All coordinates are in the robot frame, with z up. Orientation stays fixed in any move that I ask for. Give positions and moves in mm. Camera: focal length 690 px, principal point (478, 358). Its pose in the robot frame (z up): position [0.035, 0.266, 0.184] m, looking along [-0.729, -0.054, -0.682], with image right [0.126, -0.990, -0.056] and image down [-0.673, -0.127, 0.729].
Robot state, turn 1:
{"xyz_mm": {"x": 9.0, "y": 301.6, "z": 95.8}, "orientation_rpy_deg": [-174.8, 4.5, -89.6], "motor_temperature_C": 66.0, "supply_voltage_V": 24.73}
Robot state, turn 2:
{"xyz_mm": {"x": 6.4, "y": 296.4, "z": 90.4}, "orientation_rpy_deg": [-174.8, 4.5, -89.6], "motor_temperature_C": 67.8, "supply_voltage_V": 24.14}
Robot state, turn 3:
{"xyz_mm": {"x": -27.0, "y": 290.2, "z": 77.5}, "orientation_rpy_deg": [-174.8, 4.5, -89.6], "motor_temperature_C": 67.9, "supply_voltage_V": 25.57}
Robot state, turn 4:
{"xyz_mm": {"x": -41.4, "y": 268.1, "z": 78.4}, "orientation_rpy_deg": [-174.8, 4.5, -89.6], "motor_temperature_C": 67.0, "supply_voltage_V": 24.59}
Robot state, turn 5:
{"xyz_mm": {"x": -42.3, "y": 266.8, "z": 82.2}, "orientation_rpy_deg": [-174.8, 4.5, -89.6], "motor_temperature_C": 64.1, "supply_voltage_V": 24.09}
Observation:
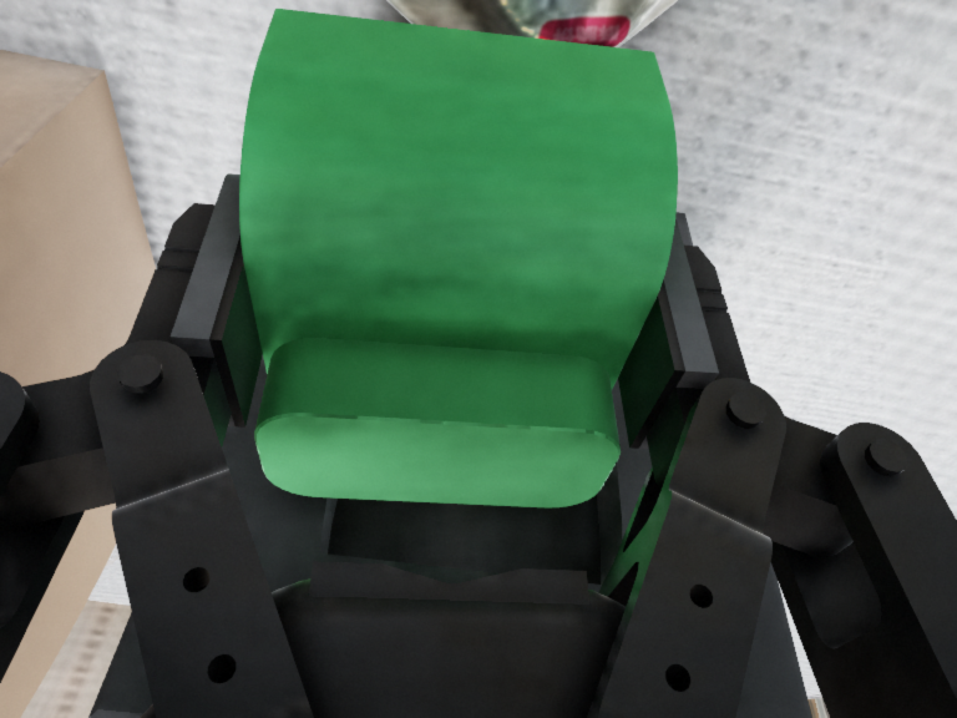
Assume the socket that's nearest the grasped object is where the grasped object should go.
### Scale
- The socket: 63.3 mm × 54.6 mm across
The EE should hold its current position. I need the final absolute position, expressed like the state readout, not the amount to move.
{"x": -42.3, "y": 266.8, "z": 82.2}
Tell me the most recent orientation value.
[-174.8, 4.5, -89.6]
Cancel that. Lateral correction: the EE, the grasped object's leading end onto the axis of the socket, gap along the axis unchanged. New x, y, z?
{"x": -42.3, "y": 255.2, "z": 87.0}
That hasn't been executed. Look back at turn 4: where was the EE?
{"x": -41.4, "y": 268.1, "z": 78.4}
